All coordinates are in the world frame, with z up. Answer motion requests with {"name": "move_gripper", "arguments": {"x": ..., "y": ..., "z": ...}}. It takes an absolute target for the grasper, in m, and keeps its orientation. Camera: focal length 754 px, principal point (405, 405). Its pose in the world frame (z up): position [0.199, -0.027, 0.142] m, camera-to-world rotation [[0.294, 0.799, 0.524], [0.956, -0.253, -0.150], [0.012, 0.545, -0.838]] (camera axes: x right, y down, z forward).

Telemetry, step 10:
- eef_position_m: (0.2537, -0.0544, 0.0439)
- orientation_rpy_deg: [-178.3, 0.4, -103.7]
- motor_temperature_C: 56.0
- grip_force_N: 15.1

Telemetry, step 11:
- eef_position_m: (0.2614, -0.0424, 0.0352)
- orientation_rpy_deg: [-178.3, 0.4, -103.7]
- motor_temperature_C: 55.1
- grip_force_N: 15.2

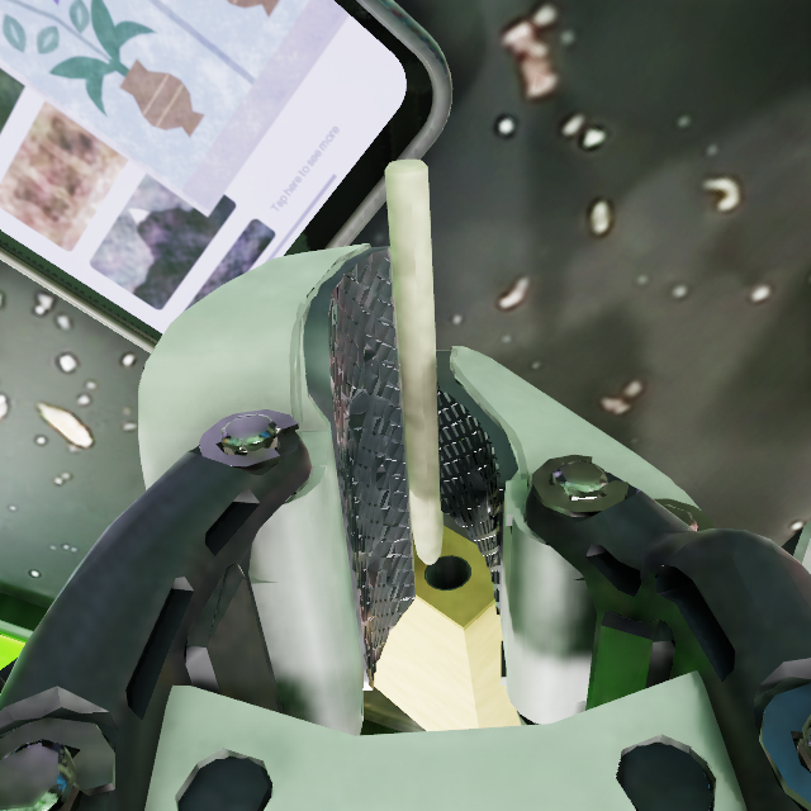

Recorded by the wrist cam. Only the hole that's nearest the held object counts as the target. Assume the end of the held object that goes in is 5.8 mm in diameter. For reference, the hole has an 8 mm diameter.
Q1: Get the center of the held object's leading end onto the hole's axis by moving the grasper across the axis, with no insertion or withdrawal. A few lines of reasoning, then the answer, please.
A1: Now at (0.2614, -0.0424, 0.0352)
Move by (0.0005, 0.0030, 0.0016)
x: 0.2614 + 0.0005 = 0.2619
y: -0.0424 + 0.0030 = -0.0394
z: 0.0352 + 0.0016 = 0.0368
Answer: {"name": "move_gripper", "arguments": {"x": 0.2619, "y": -0.0394, "z": 0.0368}}
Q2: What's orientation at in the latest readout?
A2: [-178.3, 0.4, -103.7]
